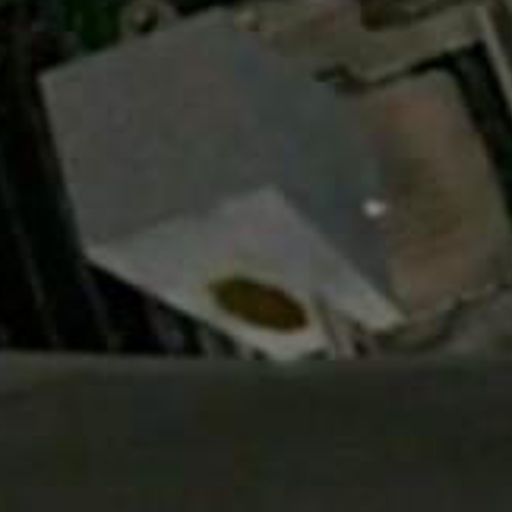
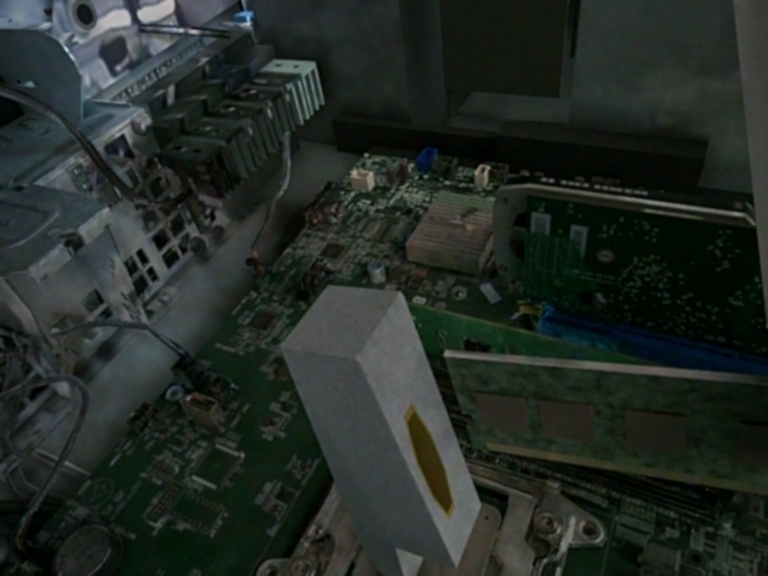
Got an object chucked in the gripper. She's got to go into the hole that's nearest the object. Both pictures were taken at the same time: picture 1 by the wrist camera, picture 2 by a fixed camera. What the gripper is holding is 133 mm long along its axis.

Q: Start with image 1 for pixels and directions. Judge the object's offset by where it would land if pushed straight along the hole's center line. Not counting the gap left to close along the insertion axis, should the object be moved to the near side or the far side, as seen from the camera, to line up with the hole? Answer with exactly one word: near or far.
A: far
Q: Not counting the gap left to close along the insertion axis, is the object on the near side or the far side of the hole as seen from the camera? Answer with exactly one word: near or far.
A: near
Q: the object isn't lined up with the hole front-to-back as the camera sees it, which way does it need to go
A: back, away from the camera
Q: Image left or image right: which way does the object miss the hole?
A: Image right
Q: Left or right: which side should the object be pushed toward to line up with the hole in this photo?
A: left
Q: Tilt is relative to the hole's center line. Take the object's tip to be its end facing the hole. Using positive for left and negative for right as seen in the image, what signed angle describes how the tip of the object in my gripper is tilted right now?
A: 6°
